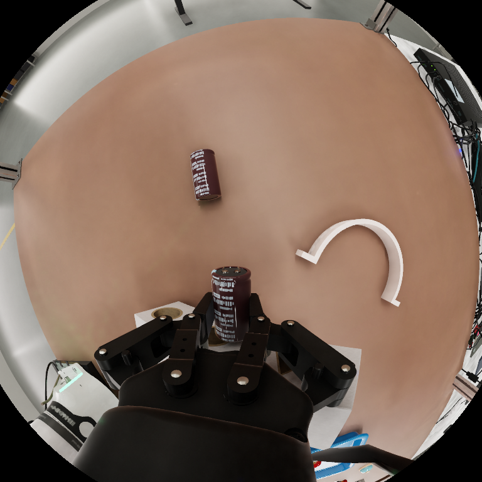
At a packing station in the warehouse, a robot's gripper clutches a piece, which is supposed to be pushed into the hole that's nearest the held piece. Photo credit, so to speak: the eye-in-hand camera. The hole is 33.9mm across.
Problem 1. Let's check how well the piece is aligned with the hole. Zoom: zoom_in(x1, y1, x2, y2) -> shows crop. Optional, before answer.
zoom_in(170, 230, 300, 360)
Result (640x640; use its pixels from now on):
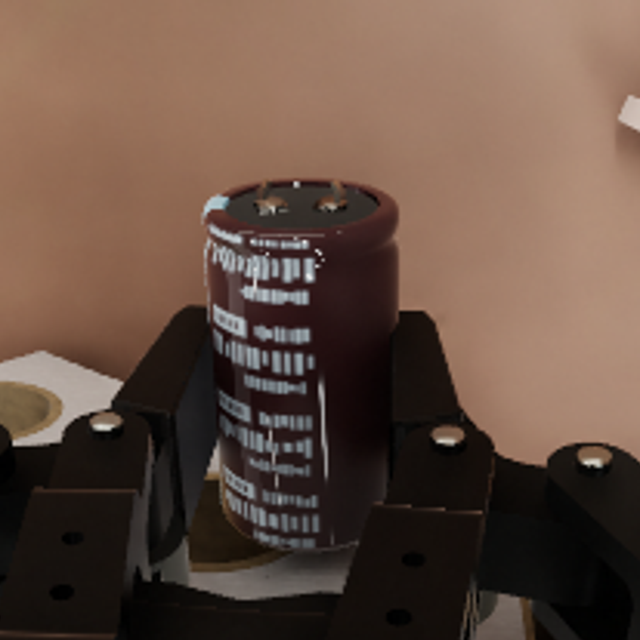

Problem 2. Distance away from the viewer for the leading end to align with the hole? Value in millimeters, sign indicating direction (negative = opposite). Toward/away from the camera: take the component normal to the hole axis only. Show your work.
Leading end at (309, 502), hole at (213, 518)
Gap along the axis ≈ 6.5 mm
Pushed straight in, it lands at (309, 531)
Its miss has a component of 15.5 px toward the viewer
Scale that way ≈ 2.56 px/mm
Offset = 15.5 / 2.56 = 6.1 mm
So: +6.1

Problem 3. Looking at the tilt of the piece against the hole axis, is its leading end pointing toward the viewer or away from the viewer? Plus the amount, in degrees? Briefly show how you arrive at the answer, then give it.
Leading end at (309, 502)
50 mm back along its center line: (302, 262)
If it were straight, that would be at (305, 252)
The difference has a component of 8.1 px toward the viewer
At about 1.52 px/mm, that's 8.1 / 1.52 = 5.3 mm
Its tail end leans asin(5.3 / 50) = 6° that way, so its leading end points away from the viewer
So: away, 6 deg

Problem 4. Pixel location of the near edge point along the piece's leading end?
(315, 554)

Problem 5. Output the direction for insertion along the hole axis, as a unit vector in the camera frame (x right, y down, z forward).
[0.00, 1.00, 0.05]

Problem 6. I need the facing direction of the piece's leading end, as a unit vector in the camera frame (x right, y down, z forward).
[0.01, 0.99, 0.15]

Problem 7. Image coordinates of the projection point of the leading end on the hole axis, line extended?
(211, 490)

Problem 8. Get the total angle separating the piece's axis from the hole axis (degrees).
6 deg
